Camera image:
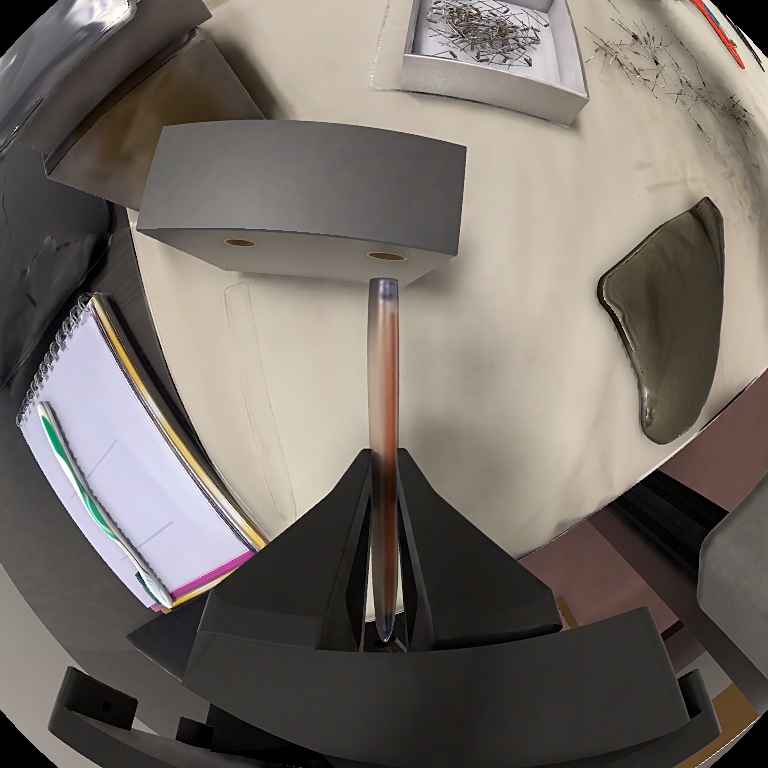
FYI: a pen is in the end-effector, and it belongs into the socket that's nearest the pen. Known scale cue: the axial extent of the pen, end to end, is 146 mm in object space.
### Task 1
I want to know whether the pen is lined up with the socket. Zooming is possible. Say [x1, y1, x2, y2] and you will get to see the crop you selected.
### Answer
[300, 210, 460, 370]
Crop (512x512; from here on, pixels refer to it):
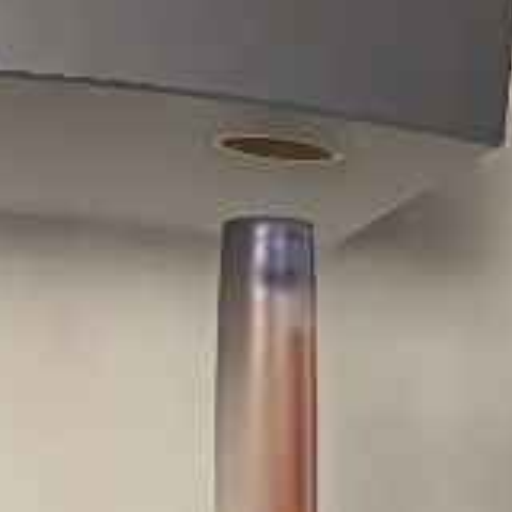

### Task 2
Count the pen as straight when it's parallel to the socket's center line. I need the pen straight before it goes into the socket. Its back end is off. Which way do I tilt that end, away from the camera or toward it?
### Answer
Away from the camera.

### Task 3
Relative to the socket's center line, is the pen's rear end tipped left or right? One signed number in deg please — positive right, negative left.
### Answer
7

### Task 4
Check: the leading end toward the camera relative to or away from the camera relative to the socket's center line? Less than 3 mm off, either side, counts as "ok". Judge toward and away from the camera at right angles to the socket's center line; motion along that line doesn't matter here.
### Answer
ok

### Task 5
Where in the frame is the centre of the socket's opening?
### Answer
(277, 149)

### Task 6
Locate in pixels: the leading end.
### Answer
(267, 223)

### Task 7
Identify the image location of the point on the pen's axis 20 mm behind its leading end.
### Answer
(268, 419)

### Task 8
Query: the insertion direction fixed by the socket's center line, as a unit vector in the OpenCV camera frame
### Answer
[0.12, -0.98, -0.15]

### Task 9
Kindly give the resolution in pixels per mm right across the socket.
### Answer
10.0

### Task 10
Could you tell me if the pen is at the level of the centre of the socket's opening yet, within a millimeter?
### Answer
no

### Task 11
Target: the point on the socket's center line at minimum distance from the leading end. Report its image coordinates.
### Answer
(268, 221)

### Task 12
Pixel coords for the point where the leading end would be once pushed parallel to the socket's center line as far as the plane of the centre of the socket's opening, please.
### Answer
(276, 152)

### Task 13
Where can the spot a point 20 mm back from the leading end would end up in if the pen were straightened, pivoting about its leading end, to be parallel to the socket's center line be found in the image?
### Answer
(243, 418)
